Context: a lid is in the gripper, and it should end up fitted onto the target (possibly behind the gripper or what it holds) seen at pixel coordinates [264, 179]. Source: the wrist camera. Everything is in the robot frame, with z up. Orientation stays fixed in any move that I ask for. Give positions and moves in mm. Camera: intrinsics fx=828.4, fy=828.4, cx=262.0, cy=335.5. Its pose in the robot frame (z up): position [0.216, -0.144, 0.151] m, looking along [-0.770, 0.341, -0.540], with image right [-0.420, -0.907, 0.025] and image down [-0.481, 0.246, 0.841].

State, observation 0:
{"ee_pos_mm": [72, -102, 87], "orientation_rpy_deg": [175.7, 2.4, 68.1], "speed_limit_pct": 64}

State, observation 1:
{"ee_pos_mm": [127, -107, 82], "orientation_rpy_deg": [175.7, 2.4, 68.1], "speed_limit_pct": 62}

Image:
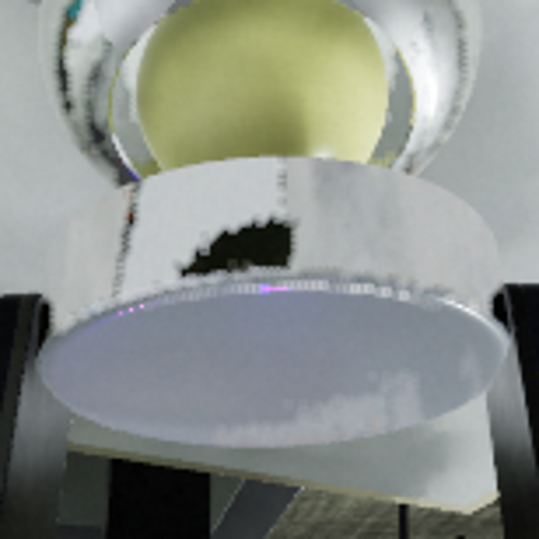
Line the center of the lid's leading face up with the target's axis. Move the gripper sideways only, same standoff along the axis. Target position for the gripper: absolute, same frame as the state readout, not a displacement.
[127, -107, 82]
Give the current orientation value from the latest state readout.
[175.7, 2.4, 68.1]
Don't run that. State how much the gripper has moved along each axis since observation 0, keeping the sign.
[55, -5, -5]
